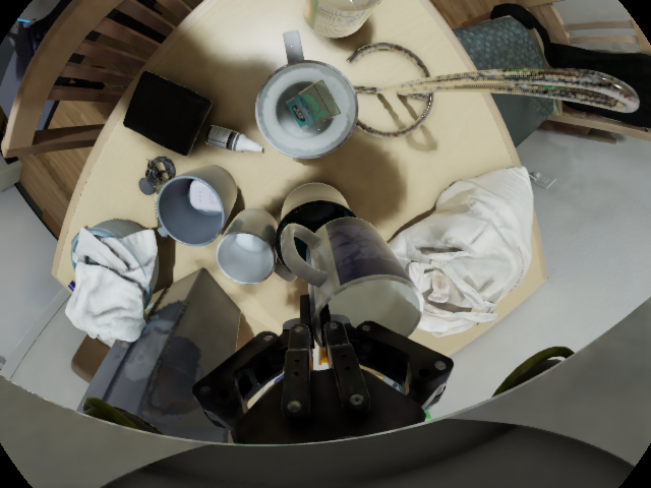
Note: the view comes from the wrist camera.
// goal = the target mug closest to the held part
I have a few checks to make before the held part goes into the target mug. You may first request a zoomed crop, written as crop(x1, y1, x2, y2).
crop(190, 150, 470, 430)
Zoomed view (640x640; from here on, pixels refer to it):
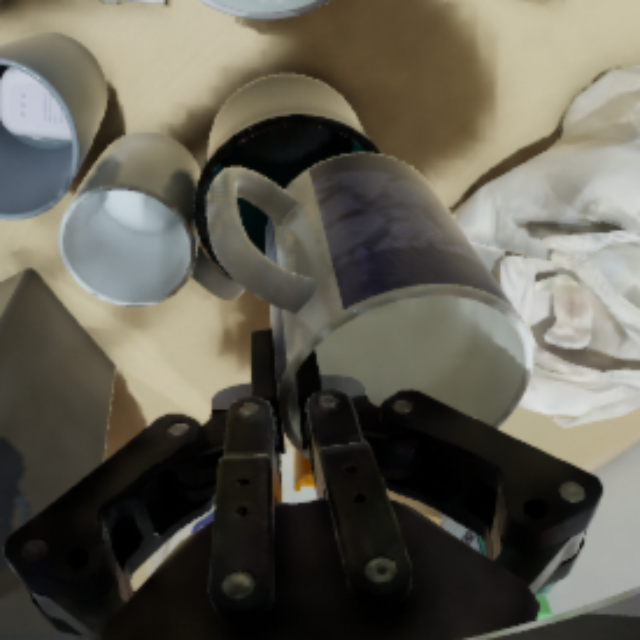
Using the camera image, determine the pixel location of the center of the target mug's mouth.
(296, 213)
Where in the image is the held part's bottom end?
(355, 236)
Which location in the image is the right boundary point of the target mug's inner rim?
(388, 192)
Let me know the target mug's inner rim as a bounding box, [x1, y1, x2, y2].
[202, 125, 389, 289]
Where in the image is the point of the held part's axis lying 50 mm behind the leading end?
(381, 308)
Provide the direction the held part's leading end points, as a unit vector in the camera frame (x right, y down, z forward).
[-0.11, -0.47, 0.88]
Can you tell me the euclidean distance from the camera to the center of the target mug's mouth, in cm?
30.2 cm
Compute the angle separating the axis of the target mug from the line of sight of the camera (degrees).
29 degrees
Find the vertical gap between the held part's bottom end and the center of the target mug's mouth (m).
0.0532 m
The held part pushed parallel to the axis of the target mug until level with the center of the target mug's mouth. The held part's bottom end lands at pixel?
(338, 180)
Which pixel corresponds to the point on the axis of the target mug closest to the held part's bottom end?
(306, 273)
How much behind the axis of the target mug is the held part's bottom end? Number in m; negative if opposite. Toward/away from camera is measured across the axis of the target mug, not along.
-0.0129
